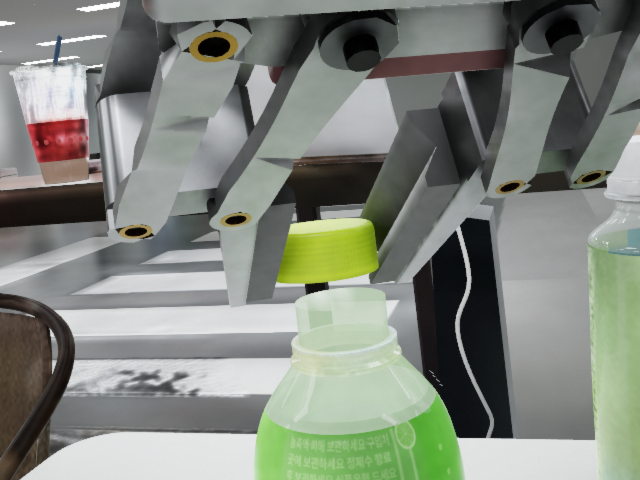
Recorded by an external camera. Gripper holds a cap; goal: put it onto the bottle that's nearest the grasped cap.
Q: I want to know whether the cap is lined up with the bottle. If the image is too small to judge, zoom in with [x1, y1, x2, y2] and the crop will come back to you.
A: [230, 130, 470, 370]
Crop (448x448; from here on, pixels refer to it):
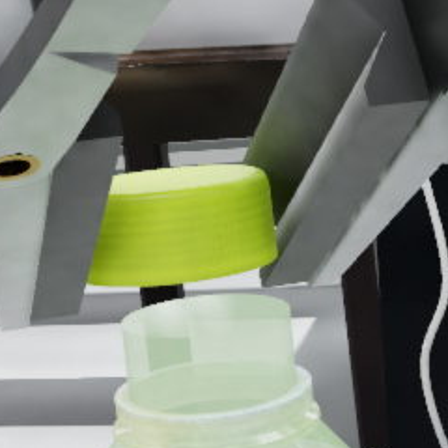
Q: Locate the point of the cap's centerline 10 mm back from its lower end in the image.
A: (168, 197)
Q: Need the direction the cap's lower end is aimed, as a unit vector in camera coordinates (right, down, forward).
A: [0.11, 0.99, 0.13]
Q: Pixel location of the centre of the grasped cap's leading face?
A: (175, 264)
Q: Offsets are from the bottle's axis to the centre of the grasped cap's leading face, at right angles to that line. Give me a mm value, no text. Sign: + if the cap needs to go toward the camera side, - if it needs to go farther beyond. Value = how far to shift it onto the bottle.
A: -3
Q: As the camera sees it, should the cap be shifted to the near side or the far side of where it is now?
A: the far side
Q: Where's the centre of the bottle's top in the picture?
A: (205, 314)
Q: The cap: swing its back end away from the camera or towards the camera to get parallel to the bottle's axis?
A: towards
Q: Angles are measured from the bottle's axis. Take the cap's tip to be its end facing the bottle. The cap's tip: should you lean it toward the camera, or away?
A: away
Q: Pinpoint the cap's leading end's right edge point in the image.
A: (277, 253)
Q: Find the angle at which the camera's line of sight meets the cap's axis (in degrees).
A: 79.8
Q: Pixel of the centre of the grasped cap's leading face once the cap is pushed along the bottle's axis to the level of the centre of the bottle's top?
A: (181, 322)
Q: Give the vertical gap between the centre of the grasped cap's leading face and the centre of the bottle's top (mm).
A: 9
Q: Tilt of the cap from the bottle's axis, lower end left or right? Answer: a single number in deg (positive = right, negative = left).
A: 0.0
